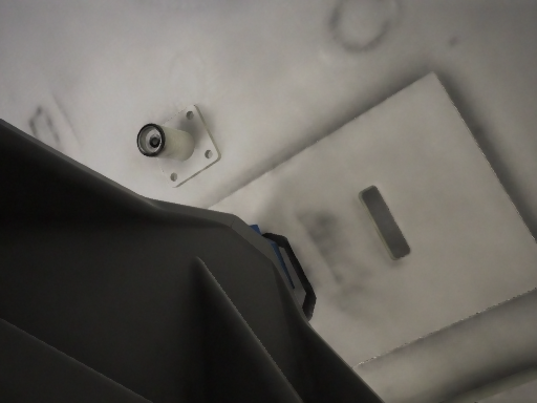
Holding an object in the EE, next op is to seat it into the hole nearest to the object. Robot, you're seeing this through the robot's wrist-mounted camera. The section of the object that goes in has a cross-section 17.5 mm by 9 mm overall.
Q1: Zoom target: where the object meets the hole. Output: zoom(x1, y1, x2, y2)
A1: zoom(150, 170, 360, 380)
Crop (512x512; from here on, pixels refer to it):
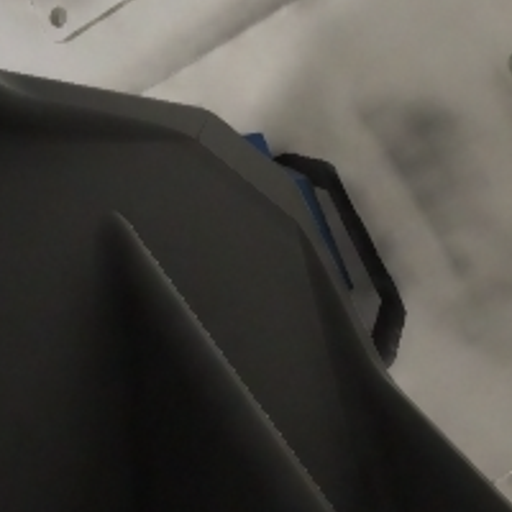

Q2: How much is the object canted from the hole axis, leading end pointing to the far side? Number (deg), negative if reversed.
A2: 1

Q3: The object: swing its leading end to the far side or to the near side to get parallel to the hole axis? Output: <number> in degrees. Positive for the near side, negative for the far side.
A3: 1

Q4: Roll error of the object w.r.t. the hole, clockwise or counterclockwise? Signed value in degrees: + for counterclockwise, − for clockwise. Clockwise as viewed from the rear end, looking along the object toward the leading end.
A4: -5

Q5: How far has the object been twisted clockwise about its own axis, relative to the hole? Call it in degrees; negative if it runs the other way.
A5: 5

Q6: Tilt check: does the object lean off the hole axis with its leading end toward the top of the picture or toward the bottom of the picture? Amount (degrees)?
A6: 2° up

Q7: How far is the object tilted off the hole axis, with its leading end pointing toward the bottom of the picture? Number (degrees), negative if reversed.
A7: -2

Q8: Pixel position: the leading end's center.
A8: (290, 249)

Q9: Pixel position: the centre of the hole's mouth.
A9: (312, 266)

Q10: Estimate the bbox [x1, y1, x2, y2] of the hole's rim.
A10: [231, 177, 378, 368]

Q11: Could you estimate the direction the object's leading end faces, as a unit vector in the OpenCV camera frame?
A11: [0.36, -0.01, 0.93]

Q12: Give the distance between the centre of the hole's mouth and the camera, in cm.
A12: 12.9 cm

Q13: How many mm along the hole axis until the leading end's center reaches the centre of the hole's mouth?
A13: 4 mm

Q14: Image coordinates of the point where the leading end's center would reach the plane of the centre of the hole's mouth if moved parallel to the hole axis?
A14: (306, 244)
